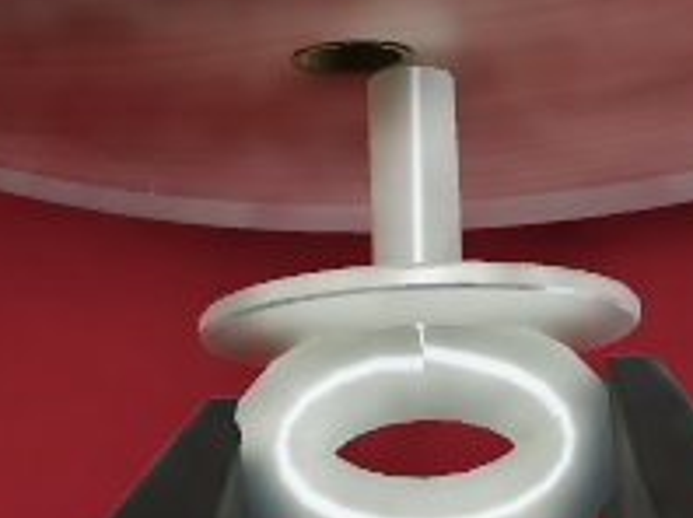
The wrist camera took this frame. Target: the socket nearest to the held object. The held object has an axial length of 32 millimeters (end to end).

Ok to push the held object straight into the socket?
Not yet. Tilt the held object's rear end 5 degrees further from the camera, pivoting on its leading end. Move the held object 3.7 mm to the left and 2.0 mm nearer to the camera. Then guide it straight in.
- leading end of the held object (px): [410, 80]
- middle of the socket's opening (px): [352, 61]
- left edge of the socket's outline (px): [303, 63]
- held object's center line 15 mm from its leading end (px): [419, 309]
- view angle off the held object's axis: 71 degrees
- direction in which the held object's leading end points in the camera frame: [-0.05, -0.92, 0.40]
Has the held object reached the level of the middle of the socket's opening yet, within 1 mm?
yes
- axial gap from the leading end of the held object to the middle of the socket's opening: 1.0 mm
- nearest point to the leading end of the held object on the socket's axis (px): [353, 75]
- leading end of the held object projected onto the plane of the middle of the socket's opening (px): [409, 66]
